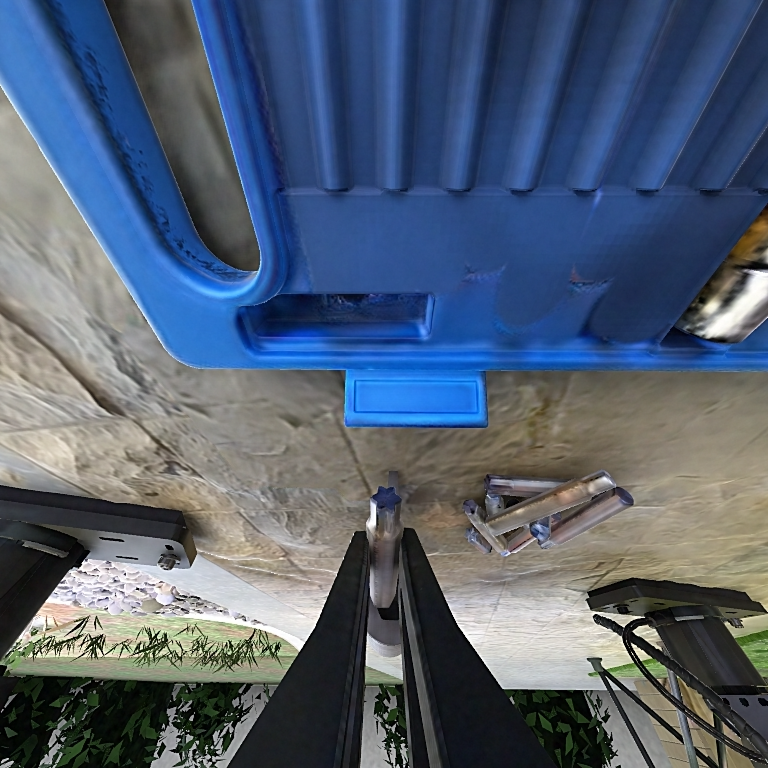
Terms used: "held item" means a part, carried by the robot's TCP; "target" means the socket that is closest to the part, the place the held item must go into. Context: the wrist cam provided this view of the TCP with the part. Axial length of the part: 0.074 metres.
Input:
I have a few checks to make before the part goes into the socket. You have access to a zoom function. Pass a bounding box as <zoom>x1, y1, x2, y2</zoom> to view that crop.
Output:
<zoom>330, 540, 430, 640</zoom>
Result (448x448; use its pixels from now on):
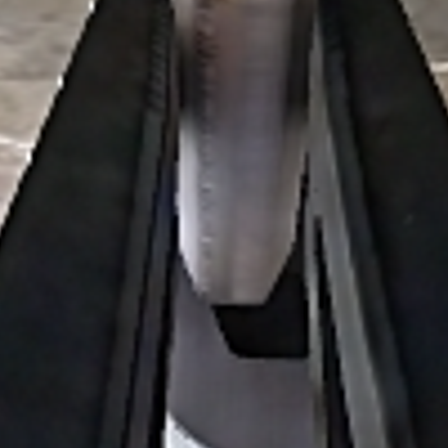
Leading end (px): (234, 242)

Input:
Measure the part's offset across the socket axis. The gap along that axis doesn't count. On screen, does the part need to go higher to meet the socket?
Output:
No

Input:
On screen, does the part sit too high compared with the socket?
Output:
Yes
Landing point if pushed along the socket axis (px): (235, 246)

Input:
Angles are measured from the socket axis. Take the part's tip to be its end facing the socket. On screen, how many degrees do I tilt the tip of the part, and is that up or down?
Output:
3.7°, up

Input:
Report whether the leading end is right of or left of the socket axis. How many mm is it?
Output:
Left, 3 mm
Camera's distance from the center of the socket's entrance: 14.7 cm
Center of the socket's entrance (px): (271, 273)
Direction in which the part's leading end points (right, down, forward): [-0.02, 0.80, 0.60]
